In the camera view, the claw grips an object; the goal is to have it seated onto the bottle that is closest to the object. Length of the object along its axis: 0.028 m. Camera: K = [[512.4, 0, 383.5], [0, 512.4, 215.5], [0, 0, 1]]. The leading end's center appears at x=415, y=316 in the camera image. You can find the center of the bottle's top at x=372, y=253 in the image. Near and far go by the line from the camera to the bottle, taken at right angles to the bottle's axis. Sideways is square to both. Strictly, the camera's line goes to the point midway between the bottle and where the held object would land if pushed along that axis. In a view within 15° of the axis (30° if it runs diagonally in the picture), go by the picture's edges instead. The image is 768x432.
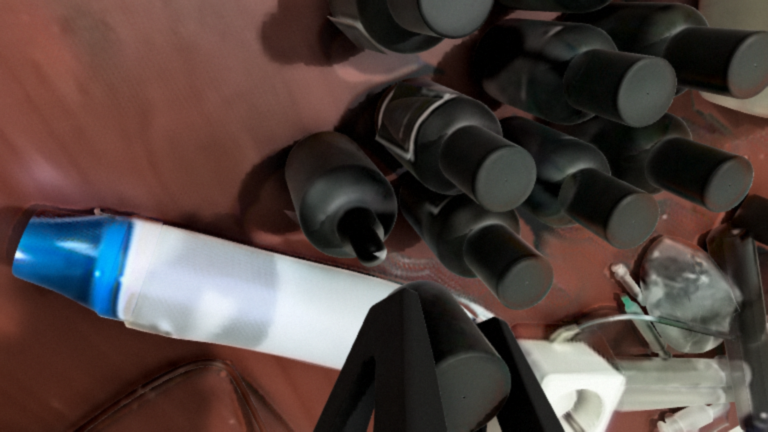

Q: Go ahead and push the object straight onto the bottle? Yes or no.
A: Yes. It's lined up and straight, so slide it straight on.
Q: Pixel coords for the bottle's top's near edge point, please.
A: x=365, y=241
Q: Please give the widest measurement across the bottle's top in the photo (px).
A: 31
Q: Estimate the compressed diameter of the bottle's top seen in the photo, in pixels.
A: 26
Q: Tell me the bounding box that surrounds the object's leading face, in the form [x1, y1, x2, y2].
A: [373, 279, 455, 352]
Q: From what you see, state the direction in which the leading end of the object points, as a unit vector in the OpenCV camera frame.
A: [-0.28, -0.37, 0.88]
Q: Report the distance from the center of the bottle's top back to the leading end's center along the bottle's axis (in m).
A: 0.0333
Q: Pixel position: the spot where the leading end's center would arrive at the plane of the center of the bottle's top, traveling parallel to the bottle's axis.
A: x=379, y=254
